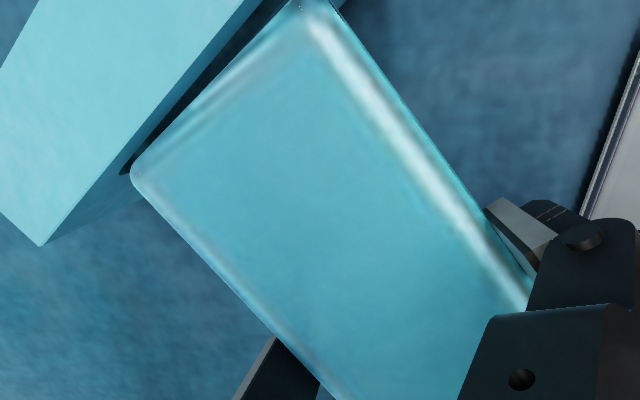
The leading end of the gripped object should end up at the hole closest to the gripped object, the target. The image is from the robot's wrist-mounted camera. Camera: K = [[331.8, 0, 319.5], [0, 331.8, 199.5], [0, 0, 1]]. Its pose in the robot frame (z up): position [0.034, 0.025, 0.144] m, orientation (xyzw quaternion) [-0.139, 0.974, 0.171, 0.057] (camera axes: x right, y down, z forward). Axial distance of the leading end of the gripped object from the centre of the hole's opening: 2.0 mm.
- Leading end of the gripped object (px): x=205, y=88
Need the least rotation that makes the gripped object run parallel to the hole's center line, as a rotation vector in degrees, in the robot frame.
[1, 2, 2]
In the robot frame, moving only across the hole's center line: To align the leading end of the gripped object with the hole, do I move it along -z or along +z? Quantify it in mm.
-z, 2.2 mm
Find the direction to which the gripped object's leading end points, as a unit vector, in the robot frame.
[0.83, -0.56, 0.03]
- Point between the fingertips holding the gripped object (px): x=391, y=296
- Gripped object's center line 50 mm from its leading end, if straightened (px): x=331, y=226
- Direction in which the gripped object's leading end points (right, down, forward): [-0.65, -0.74, -0.18]
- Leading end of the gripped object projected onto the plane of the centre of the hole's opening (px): x=199, y=82
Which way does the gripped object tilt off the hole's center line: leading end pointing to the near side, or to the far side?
Near side
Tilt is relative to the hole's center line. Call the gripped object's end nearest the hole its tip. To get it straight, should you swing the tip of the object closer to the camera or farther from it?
farther
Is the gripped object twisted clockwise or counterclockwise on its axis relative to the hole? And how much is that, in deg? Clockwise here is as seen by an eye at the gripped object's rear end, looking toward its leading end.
Clockwise, 0.9 degrees
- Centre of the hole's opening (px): x=200, y=85
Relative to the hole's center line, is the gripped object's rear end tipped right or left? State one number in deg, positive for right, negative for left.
-0.8
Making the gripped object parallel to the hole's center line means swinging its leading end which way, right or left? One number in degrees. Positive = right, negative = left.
-0.8
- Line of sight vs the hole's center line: 71.4 degrees
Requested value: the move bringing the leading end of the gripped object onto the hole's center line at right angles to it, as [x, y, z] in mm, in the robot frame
[0.7, 1.1, -2.2]
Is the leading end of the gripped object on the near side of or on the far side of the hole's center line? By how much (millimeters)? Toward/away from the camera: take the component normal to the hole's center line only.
Near side, 2.6 mm
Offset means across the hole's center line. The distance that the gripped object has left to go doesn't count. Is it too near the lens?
Yes
